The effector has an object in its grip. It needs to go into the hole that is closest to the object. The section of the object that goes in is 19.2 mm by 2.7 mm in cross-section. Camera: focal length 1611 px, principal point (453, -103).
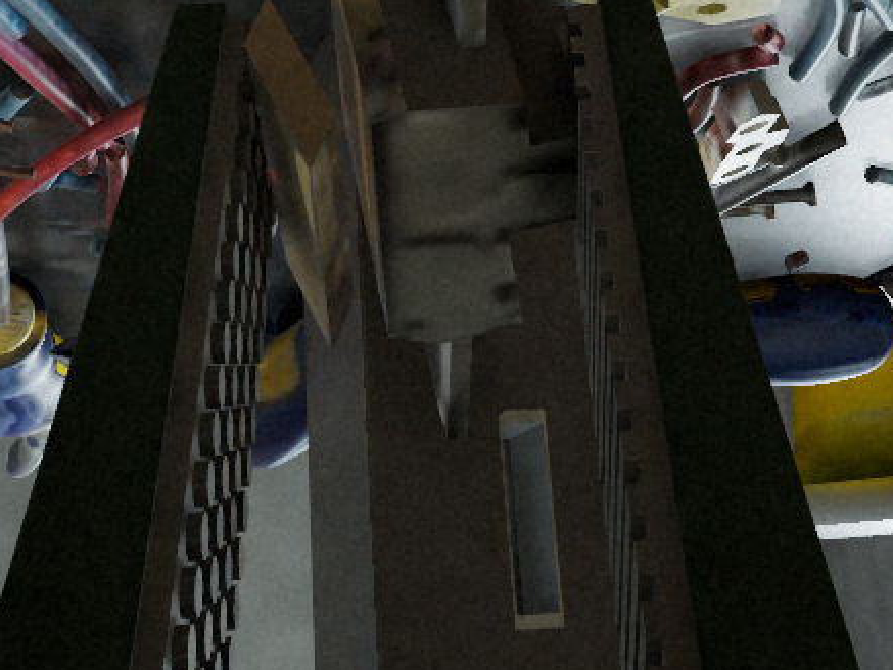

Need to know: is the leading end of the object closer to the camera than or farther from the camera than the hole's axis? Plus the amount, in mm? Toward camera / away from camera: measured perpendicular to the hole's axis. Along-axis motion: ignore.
closer, 7 mm

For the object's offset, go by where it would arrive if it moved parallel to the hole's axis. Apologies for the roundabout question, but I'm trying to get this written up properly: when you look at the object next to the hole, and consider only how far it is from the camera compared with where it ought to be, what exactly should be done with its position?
Move it farther from the camera

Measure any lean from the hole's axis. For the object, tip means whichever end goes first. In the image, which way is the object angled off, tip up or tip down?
Tip down

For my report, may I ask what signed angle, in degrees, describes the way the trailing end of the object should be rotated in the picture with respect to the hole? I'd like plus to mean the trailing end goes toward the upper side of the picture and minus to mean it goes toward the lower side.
-27°

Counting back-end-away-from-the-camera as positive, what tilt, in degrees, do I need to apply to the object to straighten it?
4 degrees

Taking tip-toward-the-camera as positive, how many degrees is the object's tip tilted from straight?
-4 degrees

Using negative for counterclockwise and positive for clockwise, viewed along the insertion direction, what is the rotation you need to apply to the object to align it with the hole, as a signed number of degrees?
+5°

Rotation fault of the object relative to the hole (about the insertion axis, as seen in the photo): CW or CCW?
CCW

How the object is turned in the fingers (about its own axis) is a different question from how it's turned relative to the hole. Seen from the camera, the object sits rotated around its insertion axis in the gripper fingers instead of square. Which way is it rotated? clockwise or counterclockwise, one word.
counterclockwise

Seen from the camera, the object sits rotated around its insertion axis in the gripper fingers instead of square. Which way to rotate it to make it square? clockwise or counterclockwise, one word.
clockwise

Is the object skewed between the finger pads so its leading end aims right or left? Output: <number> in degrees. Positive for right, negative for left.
-2

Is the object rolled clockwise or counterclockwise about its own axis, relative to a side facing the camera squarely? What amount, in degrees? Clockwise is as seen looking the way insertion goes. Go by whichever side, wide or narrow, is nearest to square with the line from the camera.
counterclockwise, 11°

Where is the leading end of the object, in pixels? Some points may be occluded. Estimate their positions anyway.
(439, 368)

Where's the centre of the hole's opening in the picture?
(530, 516)

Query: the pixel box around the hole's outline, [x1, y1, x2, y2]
[503, 422, 560, 615]

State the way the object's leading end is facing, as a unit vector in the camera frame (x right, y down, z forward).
[0.01, 0.75, 0.66]

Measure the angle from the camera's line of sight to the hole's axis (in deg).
19°

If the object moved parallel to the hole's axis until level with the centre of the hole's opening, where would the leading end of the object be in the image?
(413, 387)

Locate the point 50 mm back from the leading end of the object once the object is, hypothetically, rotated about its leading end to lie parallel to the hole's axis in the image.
(582, 268)
